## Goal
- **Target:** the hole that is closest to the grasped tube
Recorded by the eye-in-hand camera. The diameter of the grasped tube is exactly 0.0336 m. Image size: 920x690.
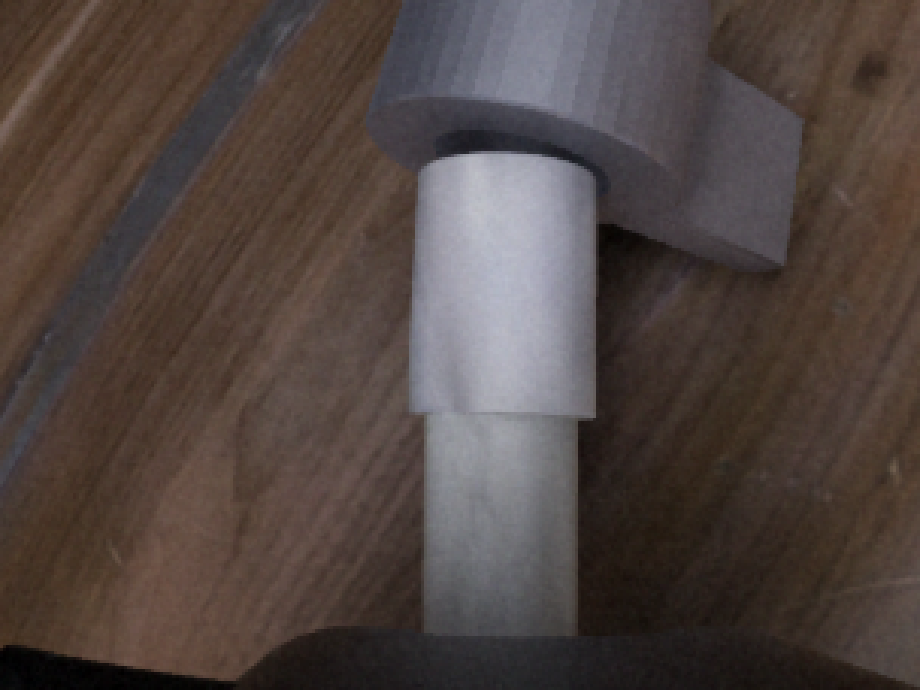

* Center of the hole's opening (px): (521, 168)
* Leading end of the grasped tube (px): (507, 180)
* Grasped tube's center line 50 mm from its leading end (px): (501, 449)
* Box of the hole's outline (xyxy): [433, 130, 610, 201]
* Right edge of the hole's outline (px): (609, 190)
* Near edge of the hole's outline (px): (529, 138)
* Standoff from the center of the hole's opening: 3 mm
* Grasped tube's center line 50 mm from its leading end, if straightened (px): (444, 441)
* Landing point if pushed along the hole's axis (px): (511, 163)

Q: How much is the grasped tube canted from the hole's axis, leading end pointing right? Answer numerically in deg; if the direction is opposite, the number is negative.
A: -12

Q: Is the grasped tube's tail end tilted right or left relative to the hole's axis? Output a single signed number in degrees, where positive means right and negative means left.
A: 12

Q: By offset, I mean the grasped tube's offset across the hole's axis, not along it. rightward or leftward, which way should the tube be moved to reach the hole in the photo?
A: rightward

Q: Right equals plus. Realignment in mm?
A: 2 mm

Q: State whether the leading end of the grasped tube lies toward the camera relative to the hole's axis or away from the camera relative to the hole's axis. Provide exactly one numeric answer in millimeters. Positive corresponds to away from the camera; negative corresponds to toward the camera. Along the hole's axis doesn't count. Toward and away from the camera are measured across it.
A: -2

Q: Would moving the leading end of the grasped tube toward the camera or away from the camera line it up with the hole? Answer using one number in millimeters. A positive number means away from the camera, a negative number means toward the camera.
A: 2
